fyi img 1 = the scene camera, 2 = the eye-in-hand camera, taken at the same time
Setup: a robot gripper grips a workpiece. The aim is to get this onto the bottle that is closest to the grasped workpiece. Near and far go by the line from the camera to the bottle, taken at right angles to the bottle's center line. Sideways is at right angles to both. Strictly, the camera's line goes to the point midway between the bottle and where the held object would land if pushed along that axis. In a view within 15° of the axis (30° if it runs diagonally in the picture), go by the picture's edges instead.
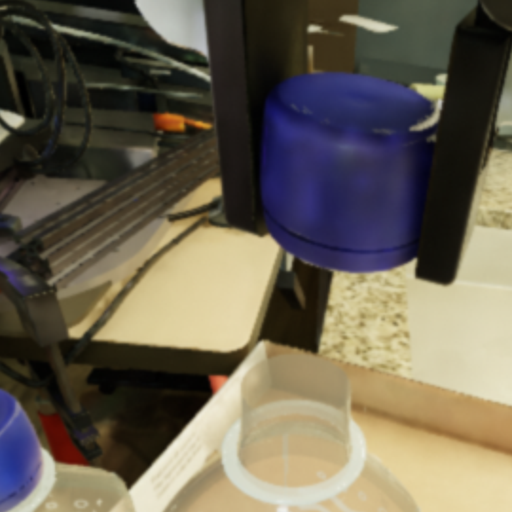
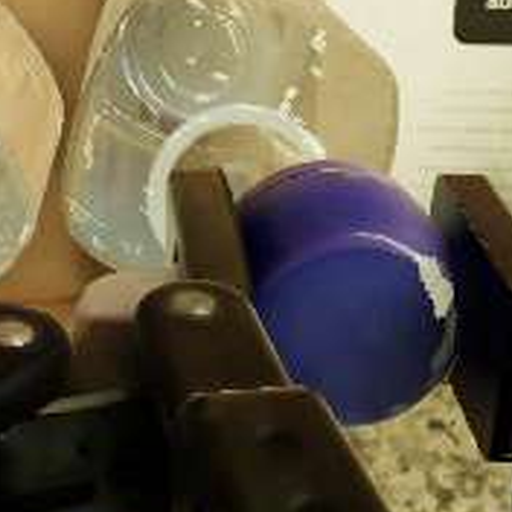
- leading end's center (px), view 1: (348, 227)
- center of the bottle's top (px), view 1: (296, 384)
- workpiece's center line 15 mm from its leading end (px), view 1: (356, 144)
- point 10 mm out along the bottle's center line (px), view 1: (297, 346)
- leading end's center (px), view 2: (319, 256)
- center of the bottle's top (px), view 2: (248, 228)
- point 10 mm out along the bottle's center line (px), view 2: (253, 247)
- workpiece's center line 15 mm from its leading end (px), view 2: (341, 311)
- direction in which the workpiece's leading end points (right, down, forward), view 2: [-0.03, -0.42, 0.91]
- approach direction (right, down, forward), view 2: [0.02, -0.29, 0.96]
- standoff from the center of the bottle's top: 34.0 mm
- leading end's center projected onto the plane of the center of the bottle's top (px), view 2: (290, 189)
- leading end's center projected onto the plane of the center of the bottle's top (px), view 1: (336, 374)

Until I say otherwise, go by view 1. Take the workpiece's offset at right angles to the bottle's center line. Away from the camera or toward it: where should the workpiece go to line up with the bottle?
Toward it

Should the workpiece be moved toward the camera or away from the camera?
toward the camera

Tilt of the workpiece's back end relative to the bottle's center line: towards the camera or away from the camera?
towards

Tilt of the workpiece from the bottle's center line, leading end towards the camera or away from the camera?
away

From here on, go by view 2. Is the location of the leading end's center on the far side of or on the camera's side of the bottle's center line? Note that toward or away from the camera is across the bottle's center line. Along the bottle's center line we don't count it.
camera's side

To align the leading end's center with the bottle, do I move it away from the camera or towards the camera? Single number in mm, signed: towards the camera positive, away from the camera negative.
-4.0

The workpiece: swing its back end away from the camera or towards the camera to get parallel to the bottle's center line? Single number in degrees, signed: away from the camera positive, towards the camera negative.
-9

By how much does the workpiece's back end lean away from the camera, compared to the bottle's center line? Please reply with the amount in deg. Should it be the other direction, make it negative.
9
